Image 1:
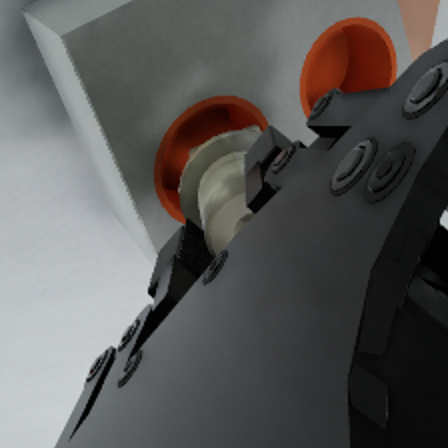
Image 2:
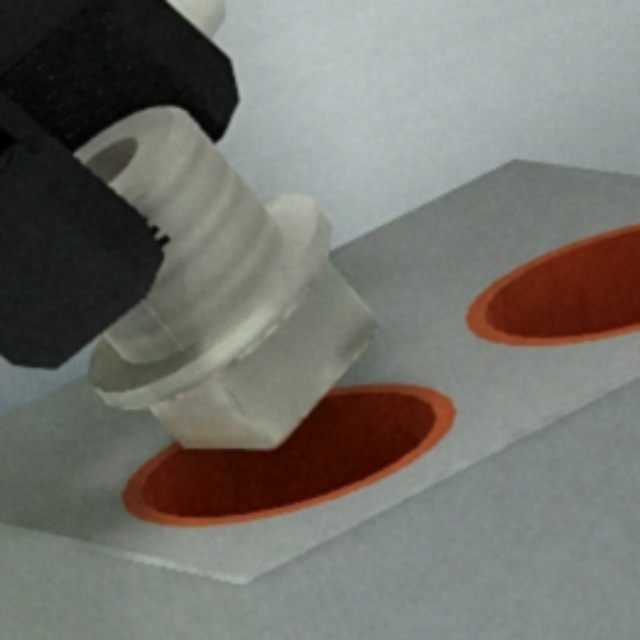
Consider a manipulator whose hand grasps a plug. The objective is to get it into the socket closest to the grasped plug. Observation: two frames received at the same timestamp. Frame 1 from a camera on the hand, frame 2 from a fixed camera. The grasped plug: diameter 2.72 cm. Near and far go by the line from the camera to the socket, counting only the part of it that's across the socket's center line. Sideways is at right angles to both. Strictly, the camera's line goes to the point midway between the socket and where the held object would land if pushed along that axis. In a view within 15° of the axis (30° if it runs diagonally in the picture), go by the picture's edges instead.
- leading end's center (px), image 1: (234, 168)
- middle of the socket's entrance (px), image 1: (216, 161)
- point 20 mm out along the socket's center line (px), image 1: (262, 196)
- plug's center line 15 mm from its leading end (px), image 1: (245, 198)
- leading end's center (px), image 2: (285, 390)
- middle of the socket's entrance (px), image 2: (288, 454)
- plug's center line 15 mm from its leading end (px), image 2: (190, 277)
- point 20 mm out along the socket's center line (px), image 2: (232, 262)
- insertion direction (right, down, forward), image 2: [0.28, 0.92, 0.28]
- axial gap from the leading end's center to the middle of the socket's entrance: 6.0 mm
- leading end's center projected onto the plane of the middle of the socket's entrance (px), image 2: (301, 447)
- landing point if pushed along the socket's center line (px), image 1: (221, 158)
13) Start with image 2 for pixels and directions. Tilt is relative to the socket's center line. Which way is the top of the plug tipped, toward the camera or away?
toward
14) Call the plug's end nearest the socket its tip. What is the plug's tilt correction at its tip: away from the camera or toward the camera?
The tip needs 5° toward the camera.
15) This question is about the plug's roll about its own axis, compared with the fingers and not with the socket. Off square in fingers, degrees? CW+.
+30°
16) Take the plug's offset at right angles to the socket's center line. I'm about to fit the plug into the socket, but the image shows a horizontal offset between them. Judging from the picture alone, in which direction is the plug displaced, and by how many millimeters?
Right, 1.4 mm.
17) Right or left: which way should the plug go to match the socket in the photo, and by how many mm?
Left, 1.4 mm
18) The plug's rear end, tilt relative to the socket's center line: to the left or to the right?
left
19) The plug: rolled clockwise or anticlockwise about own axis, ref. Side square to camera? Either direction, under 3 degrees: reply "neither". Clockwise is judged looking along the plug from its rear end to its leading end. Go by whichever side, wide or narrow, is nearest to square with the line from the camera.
anticlockwise
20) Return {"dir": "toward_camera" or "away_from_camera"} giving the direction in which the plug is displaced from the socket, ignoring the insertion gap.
{"dir": "away_from_camera"}
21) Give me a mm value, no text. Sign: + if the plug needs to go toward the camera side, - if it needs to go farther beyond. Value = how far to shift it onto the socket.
0.7
